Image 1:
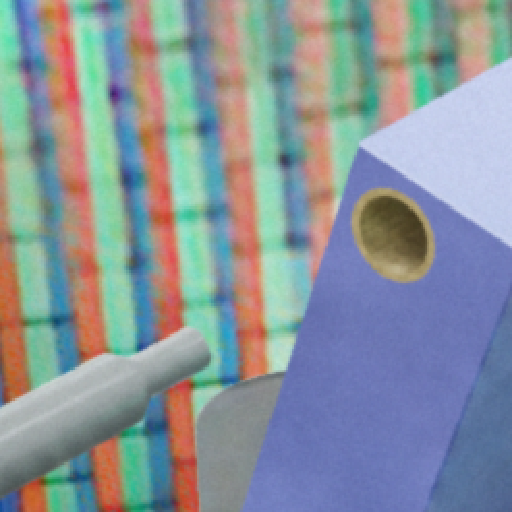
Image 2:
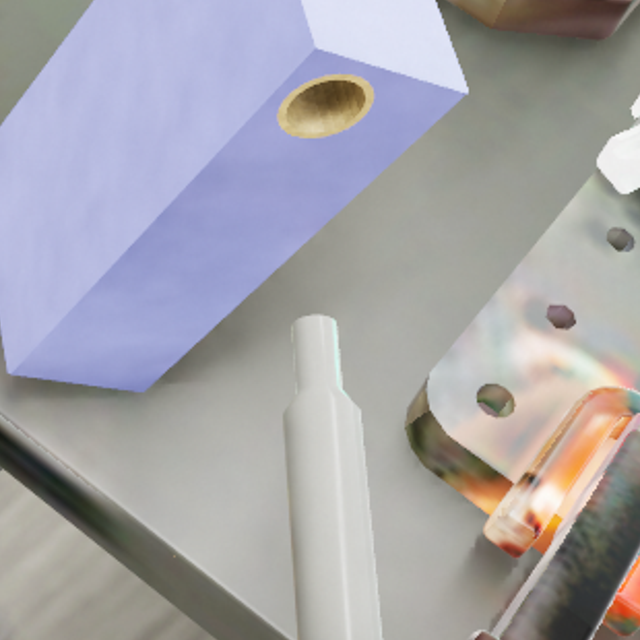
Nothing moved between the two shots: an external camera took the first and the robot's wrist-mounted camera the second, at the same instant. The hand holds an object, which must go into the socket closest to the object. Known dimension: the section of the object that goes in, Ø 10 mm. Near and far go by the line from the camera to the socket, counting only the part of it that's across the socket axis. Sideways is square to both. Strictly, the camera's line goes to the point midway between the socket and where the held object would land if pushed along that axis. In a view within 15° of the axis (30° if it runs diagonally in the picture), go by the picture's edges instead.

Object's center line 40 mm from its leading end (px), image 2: [337, 616]
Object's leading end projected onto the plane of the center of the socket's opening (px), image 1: [345, 257]
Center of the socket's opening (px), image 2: [325, 107]
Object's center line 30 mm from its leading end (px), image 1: [16, 444]
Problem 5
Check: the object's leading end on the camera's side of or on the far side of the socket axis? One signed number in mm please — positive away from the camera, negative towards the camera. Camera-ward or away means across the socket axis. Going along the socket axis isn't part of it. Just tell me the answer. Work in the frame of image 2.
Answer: 1
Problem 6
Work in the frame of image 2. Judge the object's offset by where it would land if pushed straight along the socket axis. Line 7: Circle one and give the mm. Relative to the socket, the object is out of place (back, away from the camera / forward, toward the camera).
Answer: Back, away from the camera, 1 mm
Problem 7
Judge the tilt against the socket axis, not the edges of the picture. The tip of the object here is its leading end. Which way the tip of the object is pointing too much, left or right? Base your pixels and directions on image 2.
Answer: It points too much to the right.
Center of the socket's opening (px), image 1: [393, 235]
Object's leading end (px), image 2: [313, 325]
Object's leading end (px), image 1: [196, 347]
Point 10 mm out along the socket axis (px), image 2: [343, 163]
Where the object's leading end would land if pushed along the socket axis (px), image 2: [260, 132]
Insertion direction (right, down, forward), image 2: [-0.17, -0.86, 0.48]
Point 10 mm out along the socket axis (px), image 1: [349, 261]
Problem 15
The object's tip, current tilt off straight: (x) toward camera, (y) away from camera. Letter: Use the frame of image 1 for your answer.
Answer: x
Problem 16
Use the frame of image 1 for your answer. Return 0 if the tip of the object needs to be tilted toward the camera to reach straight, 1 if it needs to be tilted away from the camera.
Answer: 1
